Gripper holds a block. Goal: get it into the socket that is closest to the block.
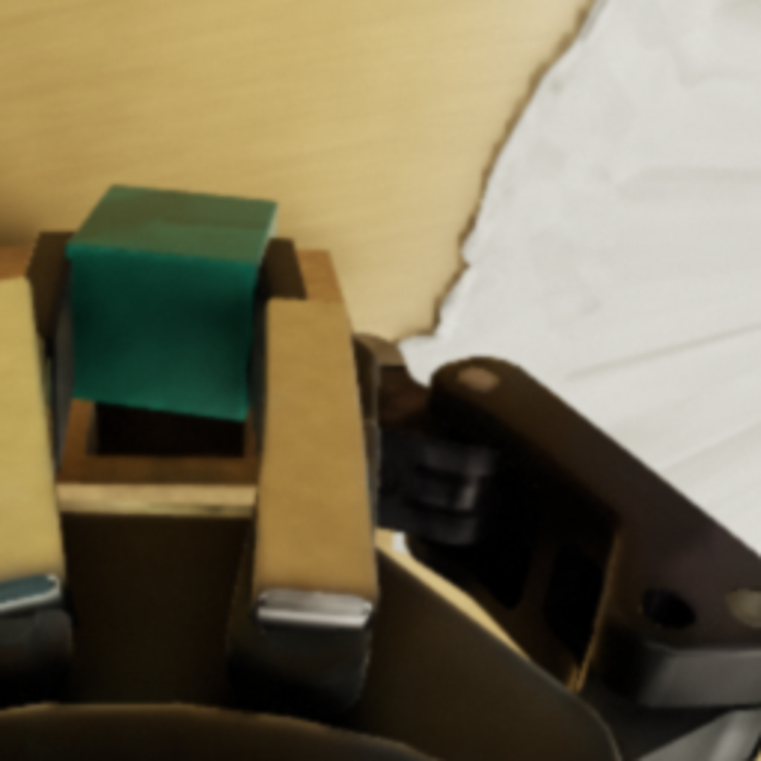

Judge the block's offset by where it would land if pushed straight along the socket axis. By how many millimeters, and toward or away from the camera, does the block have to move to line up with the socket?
12.6 mm away from the camera.

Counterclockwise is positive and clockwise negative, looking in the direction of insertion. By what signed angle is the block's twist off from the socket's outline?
-12°

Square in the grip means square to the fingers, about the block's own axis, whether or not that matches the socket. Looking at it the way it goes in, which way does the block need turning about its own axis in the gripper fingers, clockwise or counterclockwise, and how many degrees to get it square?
11° counterclockwise

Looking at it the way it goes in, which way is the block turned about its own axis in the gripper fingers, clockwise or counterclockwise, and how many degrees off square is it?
11° clockwise

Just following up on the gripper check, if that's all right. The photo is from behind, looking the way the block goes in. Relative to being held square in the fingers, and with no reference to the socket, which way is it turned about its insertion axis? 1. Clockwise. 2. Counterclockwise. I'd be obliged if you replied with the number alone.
1
